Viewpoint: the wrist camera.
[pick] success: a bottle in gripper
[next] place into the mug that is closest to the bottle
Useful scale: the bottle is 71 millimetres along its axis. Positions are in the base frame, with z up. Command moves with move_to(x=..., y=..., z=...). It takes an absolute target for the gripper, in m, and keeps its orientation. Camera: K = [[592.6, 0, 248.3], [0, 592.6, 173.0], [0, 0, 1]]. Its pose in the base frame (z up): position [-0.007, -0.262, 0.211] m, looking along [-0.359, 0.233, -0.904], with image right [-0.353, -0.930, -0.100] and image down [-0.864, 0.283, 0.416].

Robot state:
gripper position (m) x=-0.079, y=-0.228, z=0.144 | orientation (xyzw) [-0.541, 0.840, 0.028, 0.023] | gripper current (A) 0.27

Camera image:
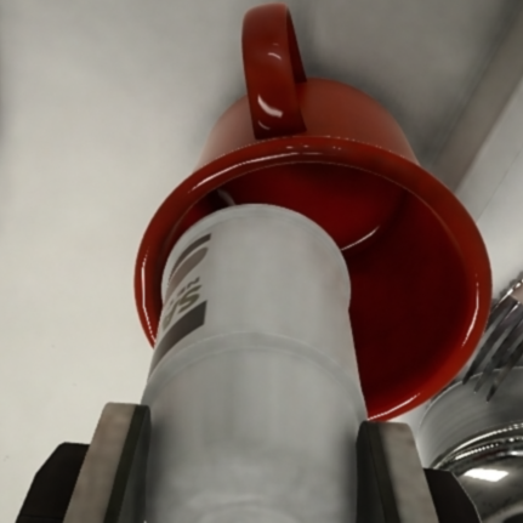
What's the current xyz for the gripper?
x=-0.079, y=-0.228, z=0.144

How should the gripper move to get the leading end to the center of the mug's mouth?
move_to(x=-0.091, y=-0.238, z=0.139)

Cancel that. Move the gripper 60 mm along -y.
move_to(x=-0.079, y=-0.288, z=0.144)
